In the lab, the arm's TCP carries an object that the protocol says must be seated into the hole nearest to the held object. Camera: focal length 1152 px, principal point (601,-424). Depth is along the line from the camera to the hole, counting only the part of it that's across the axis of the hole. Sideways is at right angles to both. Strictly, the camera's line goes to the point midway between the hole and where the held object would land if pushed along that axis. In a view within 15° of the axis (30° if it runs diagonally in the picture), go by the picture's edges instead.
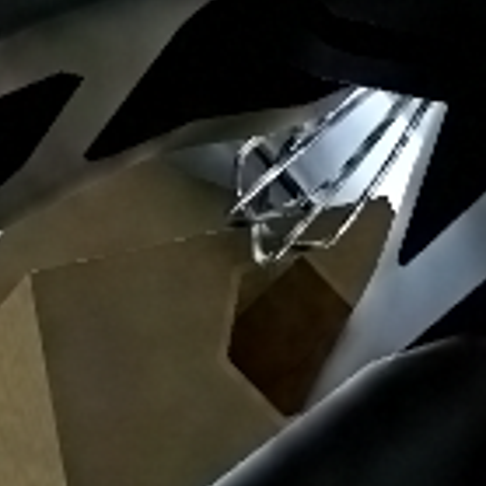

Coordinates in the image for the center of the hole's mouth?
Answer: (295,333)
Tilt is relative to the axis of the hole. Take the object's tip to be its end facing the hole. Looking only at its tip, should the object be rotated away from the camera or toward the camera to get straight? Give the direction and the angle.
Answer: Toward the camera, 9°
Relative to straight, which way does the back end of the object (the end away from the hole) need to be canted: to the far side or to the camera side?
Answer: Far side
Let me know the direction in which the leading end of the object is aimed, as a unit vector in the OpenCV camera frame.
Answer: [-0.58, 0.69, 0.44]
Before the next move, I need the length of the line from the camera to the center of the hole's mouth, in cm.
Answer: 20.2 cm
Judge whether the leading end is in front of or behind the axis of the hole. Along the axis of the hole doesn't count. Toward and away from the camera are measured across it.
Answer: Behind
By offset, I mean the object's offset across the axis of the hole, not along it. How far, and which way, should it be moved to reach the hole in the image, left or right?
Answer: 14.5 mm right
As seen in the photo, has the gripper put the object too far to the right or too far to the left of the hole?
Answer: It has put it too far to the left.
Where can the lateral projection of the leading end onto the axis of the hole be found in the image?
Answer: (313,315)
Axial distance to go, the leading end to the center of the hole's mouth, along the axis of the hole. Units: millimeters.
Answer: 4.7 mm
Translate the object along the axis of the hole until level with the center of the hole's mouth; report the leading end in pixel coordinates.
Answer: (237,245)
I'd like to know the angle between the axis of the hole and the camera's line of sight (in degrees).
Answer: 40
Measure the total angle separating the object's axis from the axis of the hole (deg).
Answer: 9
